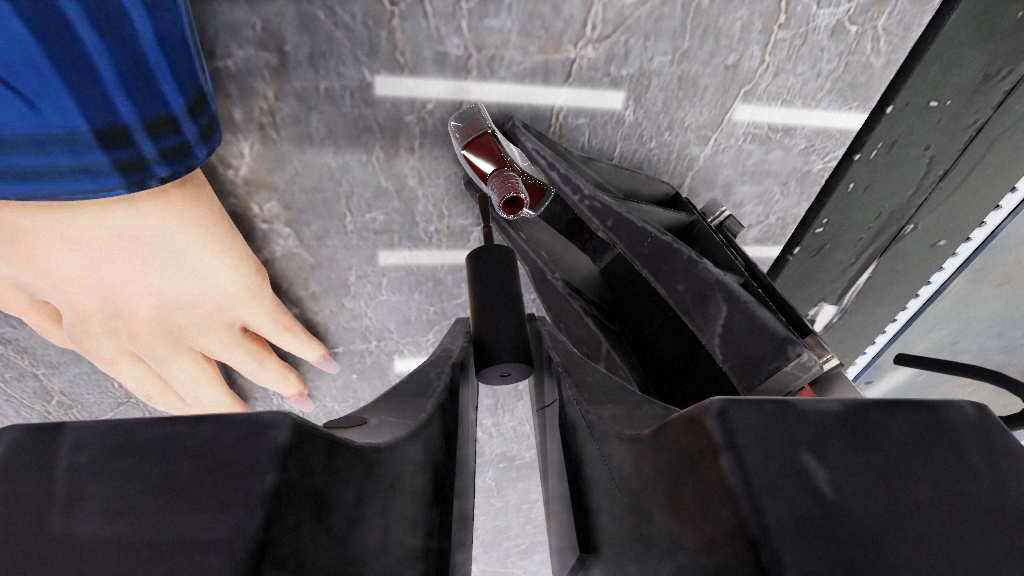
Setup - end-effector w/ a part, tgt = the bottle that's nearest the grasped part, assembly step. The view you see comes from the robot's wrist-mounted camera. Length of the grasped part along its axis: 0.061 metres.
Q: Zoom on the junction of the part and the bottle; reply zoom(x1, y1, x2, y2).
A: zoom(390, 140, 530, 280)
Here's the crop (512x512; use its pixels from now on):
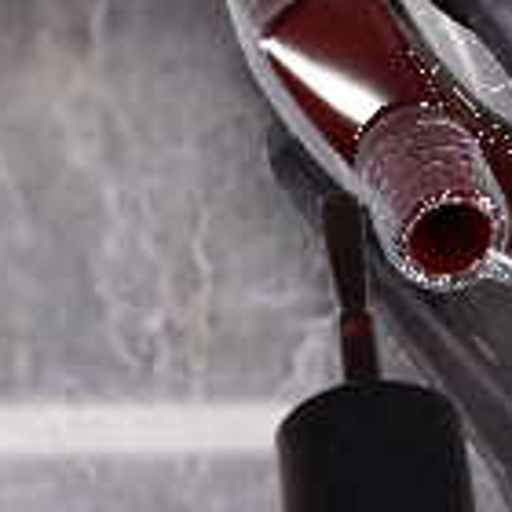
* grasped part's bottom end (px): (339, 199)
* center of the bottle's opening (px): (450, 239)
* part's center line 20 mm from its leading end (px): (361, 385)
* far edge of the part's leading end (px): (345, 214)
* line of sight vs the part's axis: 48°
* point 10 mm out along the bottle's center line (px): (474, 302)
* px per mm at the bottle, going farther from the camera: 9.3
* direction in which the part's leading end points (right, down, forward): [-0.12, -0.85, 0.52]
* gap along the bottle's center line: 0.1 cm
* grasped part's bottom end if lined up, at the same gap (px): (453, 247)
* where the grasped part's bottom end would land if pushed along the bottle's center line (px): (336, 192)
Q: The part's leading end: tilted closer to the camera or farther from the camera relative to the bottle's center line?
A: closer
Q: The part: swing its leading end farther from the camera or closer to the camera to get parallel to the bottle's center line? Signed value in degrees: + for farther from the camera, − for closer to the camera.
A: +14
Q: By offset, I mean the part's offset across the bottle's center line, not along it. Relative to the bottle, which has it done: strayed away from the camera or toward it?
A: toward
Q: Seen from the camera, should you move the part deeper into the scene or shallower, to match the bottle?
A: Deeper
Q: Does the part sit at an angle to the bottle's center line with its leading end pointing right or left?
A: right
